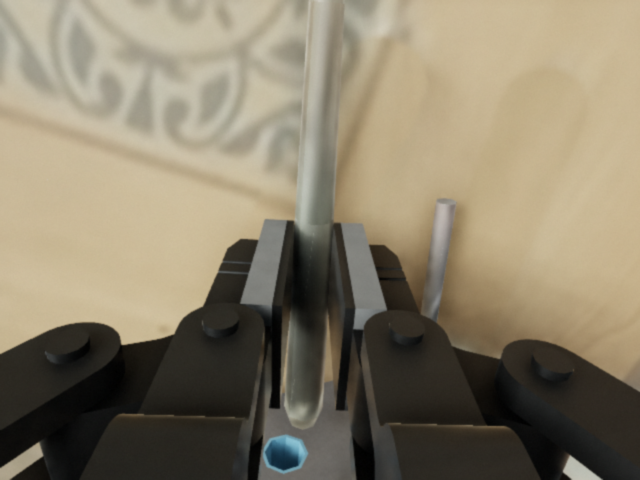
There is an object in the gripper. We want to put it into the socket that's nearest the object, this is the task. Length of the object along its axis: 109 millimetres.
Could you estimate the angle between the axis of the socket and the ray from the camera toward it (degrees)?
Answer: 39.8
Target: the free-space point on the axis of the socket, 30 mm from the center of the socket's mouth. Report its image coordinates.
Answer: (289, 367)
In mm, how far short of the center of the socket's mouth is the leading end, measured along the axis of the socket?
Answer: 8.6 mm
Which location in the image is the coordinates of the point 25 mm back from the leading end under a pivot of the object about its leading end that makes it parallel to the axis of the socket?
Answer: (307, 345)
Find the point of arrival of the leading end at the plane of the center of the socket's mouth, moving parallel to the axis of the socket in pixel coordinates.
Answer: (301, 440)
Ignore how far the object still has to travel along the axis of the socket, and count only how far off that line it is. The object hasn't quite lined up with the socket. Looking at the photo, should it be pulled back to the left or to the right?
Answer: It should be pulled back to the left.
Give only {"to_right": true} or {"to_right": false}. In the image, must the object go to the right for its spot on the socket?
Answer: {"to_right": false}
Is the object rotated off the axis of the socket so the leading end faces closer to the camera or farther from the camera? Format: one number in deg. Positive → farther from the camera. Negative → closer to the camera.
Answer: -0.2
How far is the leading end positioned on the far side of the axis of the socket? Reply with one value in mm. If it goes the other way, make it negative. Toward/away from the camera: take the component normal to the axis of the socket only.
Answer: 4.4
